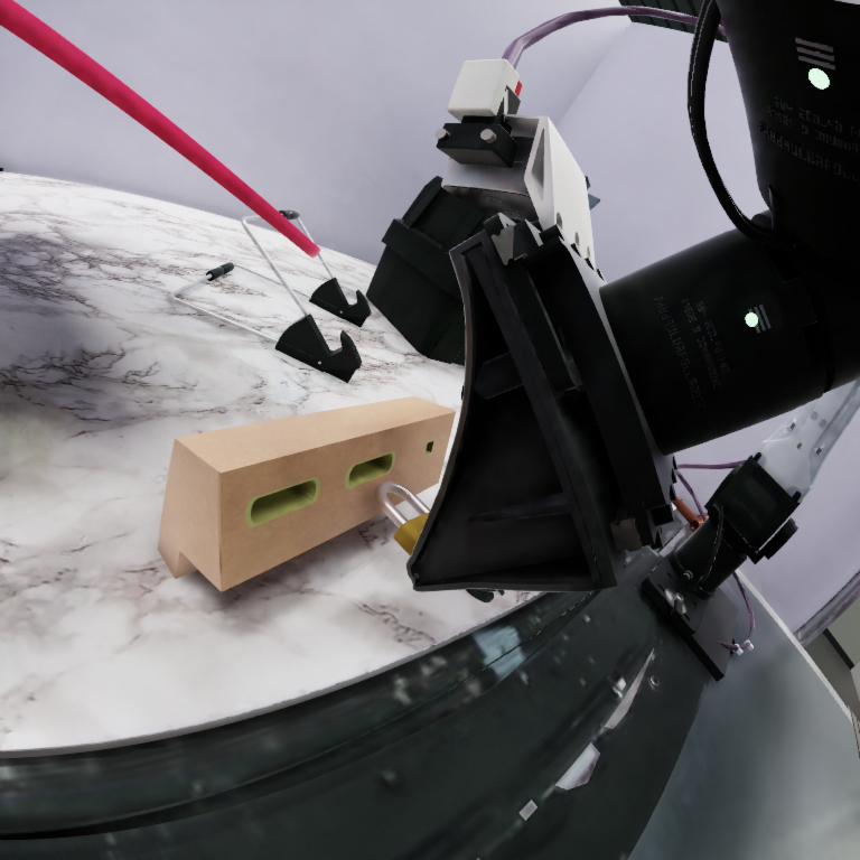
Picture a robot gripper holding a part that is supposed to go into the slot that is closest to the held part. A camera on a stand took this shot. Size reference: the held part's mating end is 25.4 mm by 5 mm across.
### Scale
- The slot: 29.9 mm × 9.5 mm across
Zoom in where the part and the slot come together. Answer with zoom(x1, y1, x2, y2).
zoom(290, 360, 560, 630)
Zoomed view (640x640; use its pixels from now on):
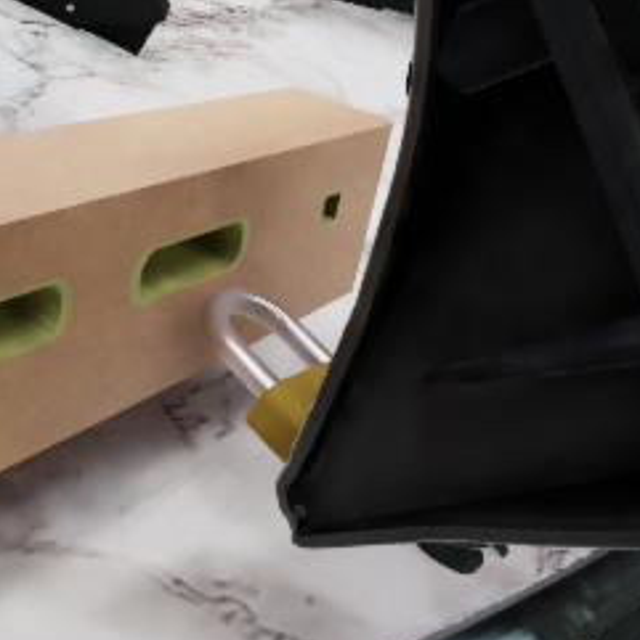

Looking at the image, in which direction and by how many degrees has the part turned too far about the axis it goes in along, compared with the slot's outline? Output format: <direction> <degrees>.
clockwise 7.4

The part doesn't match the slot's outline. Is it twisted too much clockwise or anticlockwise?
clockwise

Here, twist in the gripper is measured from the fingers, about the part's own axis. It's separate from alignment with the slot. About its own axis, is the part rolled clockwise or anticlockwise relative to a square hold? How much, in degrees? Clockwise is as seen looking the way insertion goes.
8.9° clockwise

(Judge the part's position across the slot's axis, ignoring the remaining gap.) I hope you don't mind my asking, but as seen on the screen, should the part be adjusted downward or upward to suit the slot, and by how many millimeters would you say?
Upward, 3.6 mm

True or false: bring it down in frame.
False

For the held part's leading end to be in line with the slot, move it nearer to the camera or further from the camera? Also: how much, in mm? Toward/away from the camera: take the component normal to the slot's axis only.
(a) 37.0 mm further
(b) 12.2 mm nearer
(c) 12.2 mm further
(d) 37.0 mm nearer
b

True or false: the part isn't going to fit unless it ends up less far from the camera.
True

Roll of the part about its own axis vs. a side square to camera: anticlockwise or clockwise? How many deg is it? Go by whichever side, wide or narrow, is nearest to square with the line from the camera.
30.2° anticlockwise

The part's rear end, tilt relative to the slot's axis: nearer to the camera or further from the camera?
Further

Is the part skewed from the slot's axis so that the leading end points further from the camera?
No

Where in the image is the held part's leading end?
(216, 291)

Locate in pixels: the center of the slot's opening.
(194, 259)

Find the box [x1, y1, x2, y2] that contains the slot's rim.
[139, 221, 242, 300]

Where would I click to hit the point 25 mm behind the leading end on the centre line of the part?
(307, 385)

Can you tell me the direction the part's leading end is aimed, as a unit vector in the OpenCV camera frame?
[-0.69, -0.64, 0.34]

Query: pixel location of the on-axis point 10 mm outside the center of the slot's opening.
(239, 280)

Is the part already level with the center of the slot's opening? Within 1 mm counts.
Yes

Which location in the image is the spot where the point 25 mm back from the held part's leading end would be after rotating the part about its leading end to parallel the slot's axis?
(328, 345)

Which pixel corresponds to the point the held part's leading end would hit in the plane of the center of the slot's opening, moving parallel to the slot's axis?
(215, 291)

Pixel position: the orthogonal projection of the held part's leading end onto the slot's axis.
(195, 259)
